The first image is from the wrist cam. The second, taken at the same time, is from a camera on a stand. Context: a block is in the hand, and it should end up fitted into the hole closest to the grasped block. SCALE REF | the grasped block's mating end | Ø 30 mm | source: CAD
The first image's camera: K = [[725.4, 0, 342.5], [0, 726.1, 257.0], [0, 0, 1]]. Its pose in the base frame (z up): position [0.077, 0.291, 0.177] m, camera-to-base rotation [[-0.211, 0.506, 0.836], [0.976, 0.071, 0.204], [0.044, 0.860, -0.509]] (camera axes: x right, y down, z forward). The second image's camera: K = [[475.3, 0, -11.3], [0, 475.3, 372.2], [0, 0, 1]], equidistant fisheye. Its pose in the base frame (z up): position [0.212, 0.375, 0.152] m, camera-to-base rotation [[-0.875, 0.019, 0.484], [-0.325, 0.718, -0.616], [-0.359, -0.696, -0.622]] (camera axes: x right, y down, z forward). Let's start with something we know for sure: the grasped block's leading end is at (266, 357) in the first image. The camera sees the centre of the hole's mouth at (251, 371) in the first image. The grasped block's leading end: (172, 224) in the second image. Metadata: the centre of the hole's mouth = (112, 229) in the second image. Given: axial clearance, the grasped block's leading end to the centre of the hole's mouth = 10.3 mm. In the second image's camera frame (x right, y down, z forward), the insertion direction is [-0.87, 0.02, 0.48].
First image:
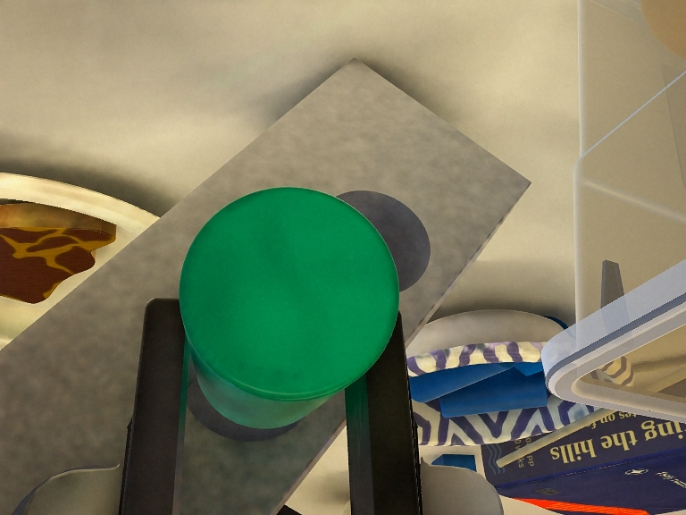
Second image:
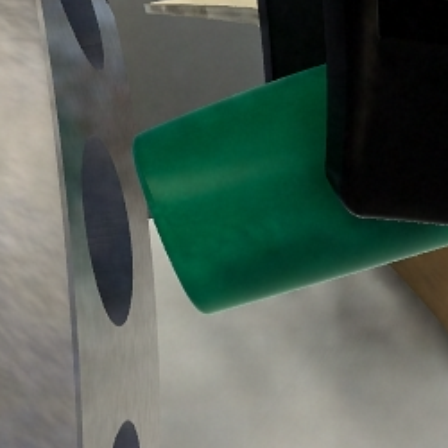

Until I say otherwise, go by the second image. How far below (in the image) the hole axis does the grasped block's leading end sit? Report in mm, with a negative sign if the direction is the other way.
0.2
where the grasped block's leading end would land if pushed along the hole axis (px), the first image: (260, 375)

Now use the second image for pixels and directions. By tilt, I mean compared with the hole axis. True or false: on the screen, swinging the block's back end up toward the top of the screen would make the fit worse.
True

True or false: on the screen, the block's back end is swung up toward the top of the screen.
True
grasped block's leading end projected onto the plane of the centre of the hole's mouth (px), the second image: (109, 231)

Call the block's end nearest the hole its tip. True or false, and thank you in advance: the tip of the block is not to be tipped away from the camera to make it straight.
True

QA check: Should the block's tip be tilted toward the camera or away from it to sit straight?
The tip should be tilted 4° toward the camera.
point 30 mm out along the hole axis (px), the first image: (267, 311)
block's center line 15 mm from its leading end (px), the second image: (261, 192)
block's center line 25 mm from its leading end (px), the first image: (273, 336)
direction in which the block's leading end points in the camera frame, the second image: [-0.78, 0.24, 0.59]

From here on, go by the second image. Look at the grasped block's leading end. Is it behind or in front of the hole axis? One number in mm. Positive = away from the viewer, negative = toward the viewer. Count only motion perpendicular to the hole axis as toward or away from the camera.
-2.3
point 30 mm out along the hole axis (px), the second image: (294, 215)
